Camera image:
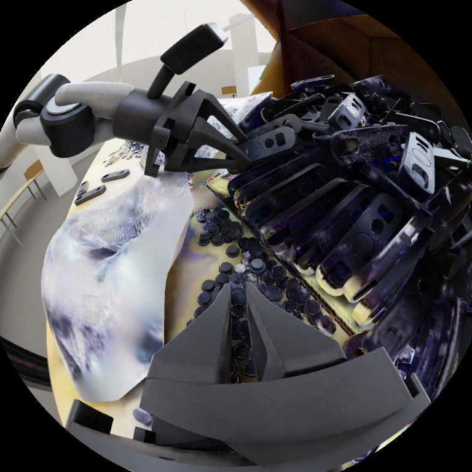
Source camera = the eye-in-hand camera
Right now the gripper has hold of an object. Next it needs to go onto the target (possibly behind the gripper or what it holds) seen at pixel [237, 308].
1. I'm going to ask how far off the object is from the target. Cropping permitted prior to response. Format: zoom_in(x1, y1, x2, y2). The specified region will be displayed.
zoom_in(190, 250, 290, 350)
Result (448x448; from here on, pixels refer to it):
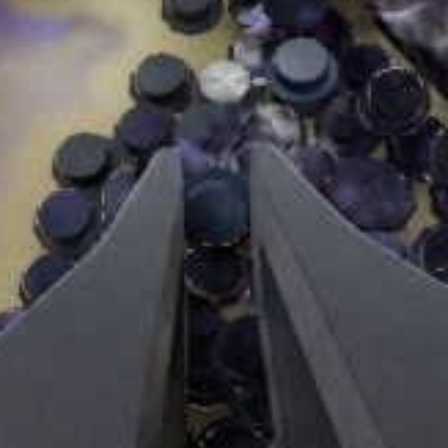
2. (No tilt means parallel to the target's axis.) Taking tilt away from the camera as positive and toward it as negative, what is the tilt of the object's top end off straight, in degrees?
-36.8°
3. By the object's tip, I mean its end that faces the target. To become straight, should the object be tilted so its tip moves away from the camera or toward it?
It should be tilted so its tip moves toward the camera.
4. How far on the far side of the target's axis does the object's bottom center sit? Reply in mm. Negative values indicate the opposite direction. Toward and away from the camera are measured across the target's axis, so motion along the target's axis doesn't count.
6
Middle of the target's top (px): [213, 263]
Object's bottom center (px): [215, 208]
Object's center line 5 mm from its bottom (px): [217, 216]
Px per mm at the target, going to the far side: 5.9
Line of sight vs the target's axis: 20.0 degrees
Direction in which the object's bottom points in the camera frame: [-0.03, 0.12, 0.99]
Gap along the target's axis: 7 mm
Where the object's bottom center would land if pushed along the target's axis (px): [218, 224]
